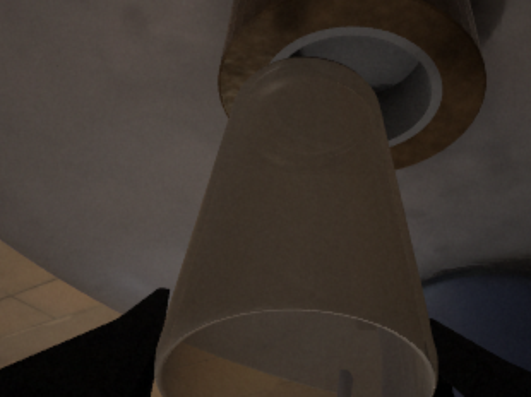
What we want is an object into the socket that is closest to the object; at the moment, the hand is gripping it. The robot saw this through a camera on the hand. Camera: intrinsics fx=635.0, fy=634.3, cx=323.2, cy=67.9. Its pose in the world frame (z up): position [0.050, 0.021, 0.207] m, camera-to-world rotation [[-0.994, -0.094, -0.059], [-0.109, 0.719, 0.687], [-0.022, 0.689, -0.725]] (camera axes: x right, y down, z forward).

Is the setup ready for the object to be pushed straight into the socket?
Not yet. Swing the object's back end 6.7° away from the camera, pivoting on its leading end. Shift the object 16 mm right and 4 mm towards the camera. Then guide it straight in.
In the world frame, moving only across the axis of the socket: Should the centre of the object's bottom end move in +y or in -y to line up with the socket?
-y
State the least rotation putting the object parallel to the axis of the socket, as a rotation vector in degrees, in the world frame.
[-7, 0, 0]
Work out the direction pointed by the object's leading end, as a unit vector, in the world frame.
[0.00, 0.12, -0.99]
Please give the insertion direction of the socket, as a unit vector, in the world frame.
[0.00, 0.00, -1.00]
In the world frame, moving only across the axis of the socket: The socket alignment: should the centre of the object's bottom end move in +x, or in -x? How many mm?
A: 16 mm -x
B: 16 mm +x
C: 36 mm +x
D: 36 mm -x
A
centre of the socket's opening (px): (351, 96)
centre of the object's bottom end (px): (306, 112)
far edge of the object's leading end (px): (307, 162)
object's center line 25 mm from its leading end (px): (304, 160)
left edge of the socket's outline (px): (271, 94)
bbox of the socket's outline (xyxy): [271, 35, 431, 147]
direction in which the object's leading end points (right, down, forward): [0.00, -0.60, 0.80]
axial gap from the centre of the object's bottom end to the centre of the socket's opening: 5 mm
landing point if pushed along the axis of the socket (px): (307, 102)
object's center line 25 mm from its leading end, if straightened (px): (303, 166)
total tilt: 6.8°
